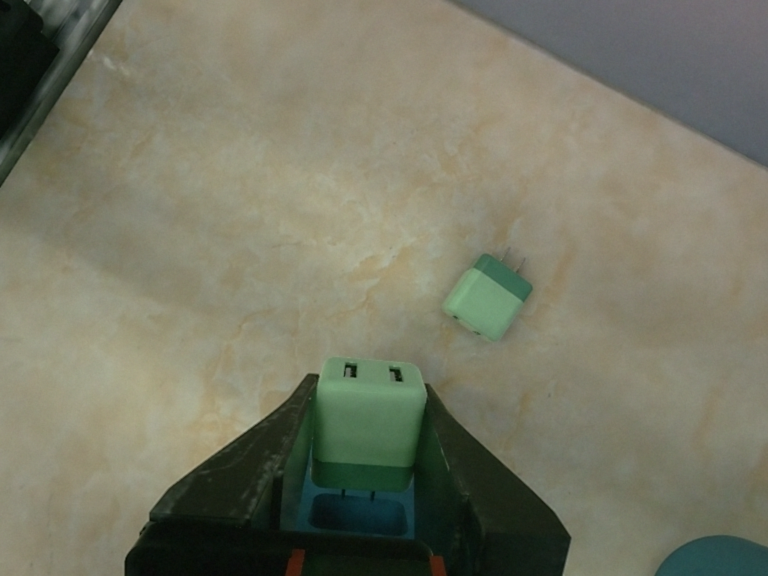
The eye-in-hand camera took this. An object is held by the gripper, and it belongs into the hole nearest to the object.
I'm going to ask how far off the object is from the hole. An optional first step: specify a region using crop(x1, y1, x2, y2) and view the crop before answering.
crop(220, 300, 480, 560)
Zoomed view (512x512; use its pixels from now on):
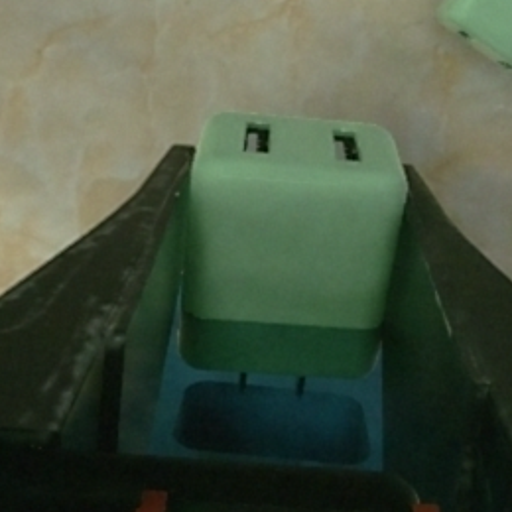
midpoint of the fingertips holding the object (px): (289, 213)
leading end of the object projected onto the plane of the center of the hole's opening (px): (266, 422)
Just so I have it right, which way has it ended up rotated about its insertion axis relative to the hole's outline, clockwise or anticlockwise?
Anticlockwise
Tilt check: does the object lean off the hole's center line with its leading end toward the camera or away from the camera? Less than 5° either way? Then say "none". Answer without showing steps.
away
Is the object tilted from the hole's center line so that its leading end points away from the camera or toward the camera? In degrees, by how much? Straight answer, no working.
away, 19°
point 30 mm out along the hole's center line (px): (289, 282)
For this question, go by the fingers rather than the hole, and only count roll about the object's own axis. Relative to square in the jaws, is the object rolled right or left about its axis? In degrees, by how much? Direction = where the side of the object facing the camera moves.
right, 1°
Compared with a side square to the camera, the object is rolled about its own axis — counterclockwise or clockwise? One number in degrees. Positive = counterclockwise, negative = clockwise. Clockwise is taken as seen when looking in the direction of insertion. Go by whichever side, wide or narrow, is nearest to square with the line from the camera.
5
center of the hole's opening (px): (273, 418)
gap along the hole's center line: 6.8 mm
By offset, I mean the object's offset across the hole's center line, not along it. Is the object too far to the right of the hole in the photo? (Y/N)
N
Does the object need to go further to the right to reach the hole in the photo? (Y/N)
Y
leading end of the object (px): (270, 391)
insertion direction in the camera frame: [-0.12, 0.99, -0.09]
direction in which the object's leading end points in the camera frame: [-0.12, 0.96, 0.24]
